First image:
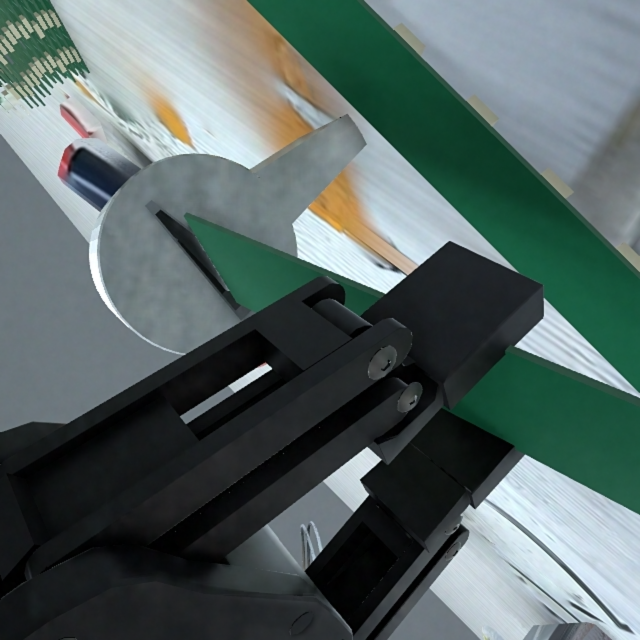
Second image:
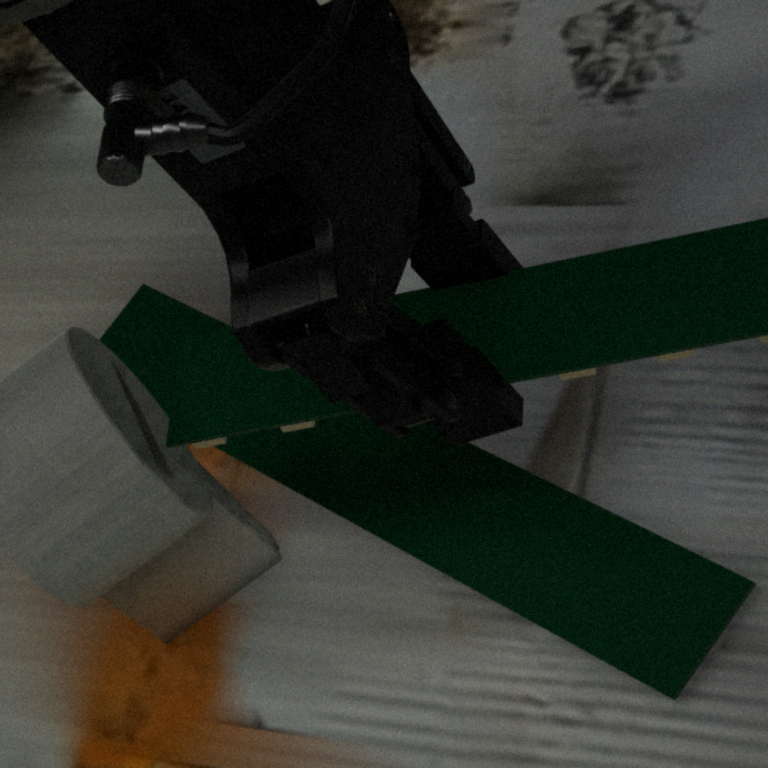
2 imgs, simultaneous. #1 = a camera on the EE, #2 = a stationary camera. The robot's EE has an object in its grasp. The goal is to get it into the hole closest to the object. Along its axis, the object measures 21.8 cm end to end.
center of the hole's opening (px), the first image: (205, 256)
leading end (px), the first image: (215, 258)
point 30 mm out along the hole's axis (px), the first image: (238, 256)
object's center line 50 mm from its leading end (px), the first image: (369, 330)
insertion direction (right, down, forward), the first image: [-0.42, -0.10, 0.90]
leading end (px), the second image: (176, 394)
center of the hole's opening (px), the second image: (141, 419)
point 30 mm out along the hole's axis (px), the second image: (244, 341)
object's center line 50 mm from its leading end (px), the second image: (376, 355)
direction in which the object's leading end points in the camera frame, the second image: [-0.92, 0.18, 0.35]
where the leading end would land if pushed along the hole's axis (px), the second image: (142, 420)
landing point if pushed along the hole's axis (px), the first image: (206, 258)

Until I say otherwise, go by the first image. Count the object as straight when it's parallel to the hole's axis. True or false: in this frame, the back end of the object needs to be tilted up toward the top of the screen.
True

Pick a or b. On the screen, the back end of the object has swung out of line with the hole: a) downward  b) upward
a

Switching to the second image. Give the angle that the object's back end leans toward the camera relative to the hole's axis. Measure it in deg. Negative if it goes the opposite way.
17.1

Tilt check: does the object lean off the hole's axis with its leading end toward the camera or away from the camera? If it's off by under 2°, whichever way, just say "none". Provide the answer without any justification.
away
